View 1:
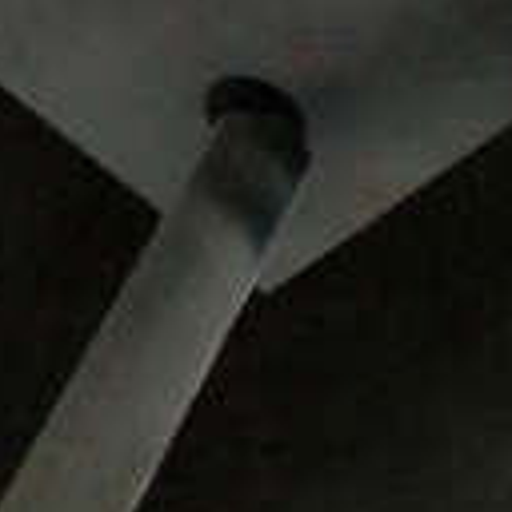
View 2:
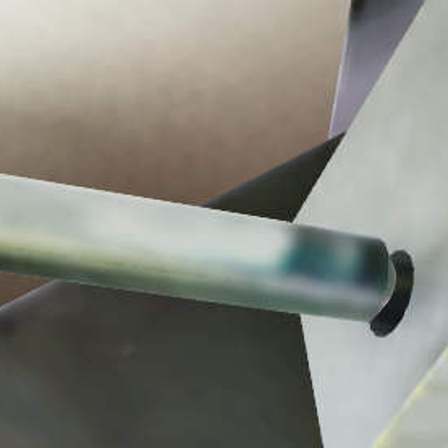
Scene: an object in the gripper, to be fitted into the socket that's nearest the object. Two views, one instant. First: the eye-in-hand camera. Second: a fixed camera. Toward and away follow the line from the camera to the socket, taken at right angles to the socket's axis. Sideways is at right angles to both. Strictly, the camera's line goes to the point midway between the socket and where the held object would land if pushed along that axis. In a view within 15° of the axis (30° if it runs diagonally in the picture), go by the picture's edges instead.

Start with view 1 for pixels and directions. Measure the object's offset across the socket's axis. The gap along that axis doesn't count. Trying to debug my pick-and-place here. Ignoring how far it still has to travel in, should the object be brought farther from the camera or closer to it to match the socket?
Farther
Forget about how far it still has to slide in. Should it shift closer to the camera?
No
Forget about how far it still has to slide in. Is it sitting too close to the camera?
Yes
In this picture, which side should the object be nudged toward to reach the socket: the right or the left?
It should be nudged toward the left.
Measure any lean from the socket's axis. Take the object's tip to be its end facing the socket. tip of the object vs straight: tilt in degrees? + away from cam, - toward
-7°
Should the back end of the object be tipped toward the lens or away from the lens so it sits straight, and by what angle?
Toward the lens, 7°
